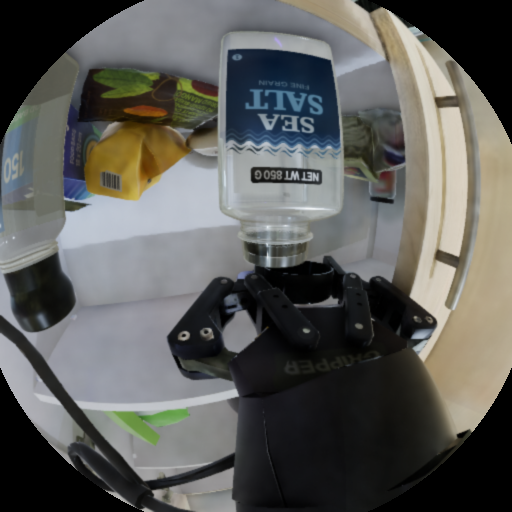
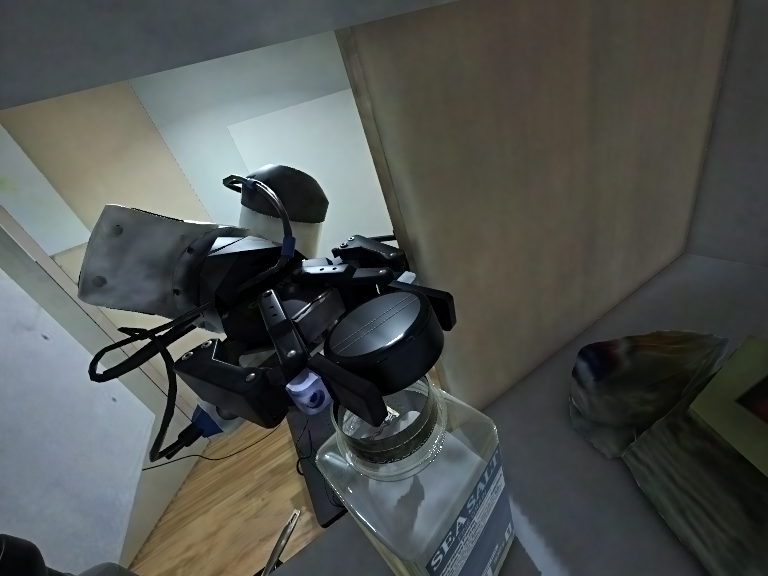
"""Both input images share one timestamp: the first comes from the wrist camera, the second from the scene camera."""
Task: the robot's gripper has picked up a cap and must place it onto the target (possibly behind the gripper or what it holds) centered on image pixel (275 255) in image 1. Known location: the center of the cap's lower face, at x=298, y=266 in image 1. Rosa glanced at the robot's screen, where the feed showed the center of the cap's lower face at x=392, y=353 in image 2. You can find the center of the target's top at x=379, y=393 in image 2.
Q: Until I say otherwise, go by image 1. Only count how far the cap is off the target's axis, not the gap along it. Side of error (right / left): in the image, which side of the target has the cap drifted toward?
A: Right
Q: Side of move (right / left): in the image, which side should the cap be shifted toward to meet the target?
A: Left
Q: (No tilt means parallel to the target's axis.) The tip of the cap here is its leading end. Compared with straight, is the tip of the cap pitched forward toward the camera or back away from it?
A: The tip is pitched back away from the camera.
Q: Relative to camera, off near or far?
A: Near
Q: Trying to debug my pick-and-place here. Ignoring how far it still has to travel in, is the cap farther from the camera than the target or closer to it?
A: Closer
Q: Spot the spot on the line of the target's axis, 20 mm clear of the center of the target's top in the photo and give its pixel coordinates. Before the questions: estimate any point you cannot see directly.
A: x=274, y=279
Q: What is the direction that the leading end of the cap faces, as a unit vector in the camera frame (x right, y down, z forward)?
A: [0.01, -0.99, -0.16]
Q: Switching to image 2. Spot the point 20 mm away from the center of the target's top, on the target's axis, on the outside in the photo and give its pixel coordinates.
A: x=366, y=362
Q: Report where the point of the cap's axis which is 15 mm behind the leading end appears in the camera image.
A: x=378, y=330
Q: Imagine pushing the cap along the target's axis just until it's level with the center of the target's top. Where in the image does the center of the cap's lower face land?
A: x=395, y=363
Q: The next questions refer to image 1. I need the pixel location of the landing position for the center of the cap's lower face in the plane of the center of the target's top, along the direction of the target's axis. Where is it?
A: x=299, y=257
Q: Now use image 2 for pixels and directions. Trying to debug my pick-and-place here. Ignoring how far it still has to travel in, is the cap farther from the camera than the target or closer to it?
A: Farther
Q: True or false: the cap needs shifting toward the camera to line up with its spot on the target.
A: True
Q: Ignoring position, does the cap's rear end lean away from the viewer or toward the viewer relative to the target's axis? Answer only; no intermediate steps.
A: Away
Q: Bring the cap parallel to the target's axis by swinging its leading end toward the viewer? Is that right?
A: No
